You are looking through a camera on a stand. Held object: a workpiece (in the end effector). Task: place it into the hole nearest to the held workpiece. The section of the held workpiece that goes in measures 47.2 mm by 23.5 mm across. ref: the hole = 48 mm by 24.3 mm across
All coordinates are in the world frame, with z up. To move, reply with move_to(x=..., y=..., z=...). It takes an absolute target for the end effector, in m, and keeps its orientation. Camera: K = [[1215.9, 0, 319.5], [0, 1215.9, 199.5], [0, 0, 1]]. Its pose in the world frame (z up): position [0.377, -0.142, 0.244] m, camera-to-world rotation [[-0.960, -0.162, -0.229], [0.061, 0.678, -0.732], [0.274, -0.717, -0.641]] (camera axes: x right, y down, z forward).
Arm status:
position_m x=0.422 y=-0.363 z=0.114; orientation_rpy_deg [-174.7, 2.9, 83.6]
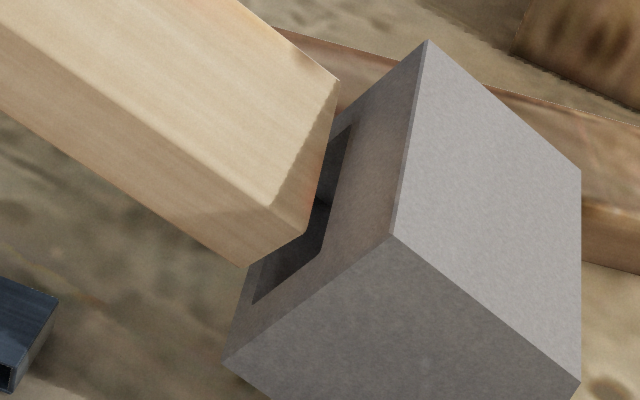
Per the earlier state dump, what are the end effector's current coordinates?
x=0.422 y=-0.363 z=0.114
